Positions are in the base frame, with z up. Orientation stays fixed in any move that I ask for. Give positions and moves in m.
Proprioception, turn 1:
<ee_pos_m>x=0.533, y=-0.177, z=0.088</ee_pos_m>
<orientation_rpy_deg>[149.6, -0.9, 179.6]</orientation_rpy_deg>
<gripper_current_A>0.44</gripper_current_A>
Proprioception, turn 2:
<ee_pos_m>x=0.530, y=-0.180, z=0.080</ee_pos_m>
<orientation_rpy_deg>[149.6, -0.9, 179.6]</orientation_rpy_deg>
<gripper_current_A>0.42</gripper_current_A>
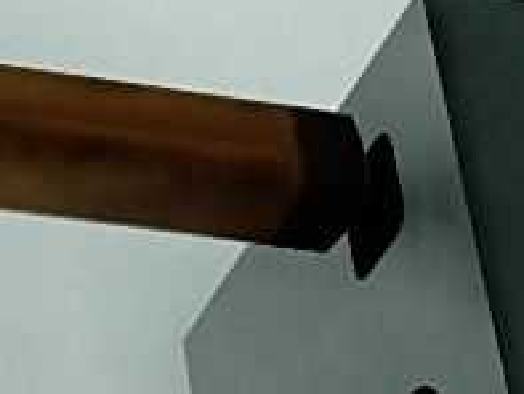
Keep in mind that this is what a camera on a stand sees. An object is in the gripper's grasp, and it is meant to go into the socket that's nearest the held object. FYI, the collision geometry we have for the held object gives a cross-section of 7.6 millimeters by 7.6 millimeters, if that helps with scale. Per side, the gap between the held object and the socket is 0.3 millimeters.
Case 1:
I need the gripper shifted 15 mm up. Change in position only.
x=0.000, y=0.000, z=0.015
